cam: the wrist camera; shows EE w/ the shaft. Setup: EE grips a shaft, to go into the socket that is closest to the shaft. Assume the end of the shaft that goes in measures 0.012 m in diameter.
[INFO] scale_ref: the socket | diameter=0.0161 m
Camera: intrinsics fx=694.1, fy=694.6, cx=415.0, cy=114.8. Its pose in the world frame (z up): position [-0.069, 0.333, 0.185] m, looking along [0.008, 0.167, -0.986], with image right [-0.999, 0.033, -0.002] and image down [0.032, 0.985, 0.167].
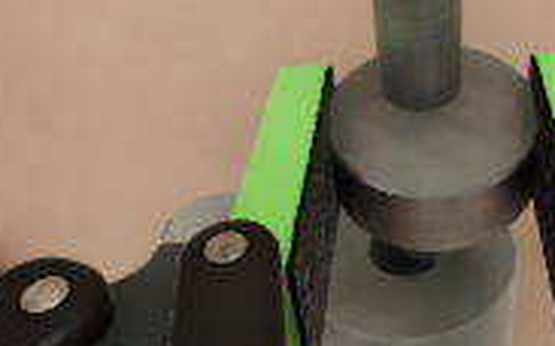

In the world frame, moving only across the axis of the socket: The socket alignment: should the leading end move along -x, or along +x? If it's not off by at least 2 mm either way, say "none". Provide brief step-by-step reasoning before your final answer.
Move right ≈ -4.8 mm, along [-1.00, 0.00, -0.01]
Move to the far side ≈ -0.3 mm, along [0.01, -0.42, -0.91]
x: -4.8 × -1.0 + -0.3 × 0.01 = 4.8 mm
Final answer: +x

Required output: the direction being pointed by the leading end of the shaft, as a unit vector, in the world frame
[-0.01, 0.82, -0.57]

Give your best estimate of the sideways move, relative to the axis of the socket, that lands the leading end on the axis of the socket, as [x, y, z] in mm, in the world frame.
[4.8, 0.1, 0.3]

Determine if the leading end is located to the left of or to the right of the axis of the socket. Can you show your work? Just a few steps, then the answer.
Leading end at [427, 238], socket at [405, 248]
Gap along the axis ≈ 2.6 mm
Pushed straight in, it lands at [428, 246]
Its miss has a component of 22.2 px right
Scale that way ≈ 4.6 px/mm
Offset = 22.2 / 4.6 = 4.8 mm
Final answer: Right

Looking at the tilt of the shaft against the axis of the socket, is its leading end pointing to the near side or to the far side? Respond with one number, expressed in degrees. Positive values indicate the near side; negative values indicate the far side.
-10

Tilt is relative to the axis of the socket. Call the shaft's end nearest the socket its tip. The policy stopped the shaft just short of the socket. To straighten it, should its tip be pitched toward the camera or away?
Its tip should be pitched toward the camera.

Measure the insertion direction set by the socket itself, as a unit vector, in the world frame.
[0.01, 0.91, -0.42]

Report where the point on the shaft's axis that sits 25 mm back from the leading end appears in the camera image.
[424, 160]

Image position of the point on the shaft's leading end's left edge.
[400, 239]

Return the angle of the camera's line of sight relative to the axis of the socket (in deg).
45°

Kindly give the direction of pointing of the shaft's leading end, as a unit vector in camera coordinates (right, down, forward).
[0.04, 0.72, 0.70]

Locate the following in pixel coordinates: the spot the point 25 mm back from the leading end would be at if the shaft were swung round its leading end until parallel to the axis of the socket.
[425, 145]

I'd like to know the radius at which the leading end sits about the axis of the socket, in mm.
4.8 mm
